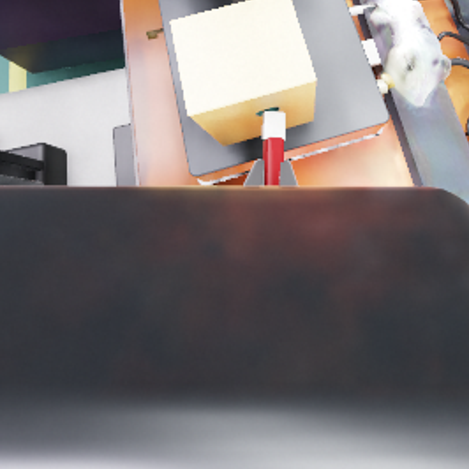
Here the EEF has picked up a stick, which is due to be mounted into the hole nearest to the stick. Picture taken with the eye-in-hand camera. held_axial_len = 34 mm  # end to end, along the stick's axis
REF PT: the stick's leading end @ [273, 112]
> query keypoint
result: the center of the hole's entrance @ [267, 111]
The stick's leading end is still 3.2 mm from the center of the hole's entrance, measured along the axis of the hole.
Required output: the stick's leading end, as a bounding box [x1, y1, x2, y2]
[262, 110, 285, 114]
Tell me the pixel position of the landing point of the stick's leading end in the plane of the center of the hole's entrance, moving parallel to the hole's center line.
[271, 104]
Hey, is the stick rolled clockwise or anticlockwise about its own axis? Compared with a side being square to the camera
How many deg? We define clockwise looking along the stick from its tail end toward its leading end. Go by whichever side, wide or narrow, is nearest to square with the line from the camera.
Can't tell exactly from this view: probably between 35 degrees clockwise and 5 degrees anticlockwise. A closer look or another angle would help.
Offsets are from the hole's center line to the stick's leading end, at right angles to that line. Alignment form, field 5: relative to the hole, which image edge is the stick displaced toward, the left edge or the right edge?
Right edge
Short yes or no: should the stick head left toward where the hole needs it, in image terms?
Yes
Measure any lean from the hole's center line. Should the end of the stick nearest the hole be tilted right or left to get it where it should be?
left
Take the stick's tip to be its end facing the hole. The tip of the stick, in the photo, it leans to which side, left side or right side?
right
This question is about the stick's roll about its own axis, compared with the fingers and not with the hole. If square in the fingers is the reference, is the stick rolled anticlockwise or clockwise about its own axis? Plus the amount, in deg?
Hard to tell from this view: probably between 51 degrees clockwise and 11 degrees clockwise. A closer look or another angle would help.
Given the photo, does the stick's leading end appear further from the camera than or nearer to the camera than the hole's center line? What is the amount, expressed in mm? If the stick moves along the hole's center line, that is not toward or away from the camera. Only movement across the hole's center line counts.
Hard to tell from this view: somewhere between 18 mm nearer and 6 mm nearer. A closer look or another angle would help.
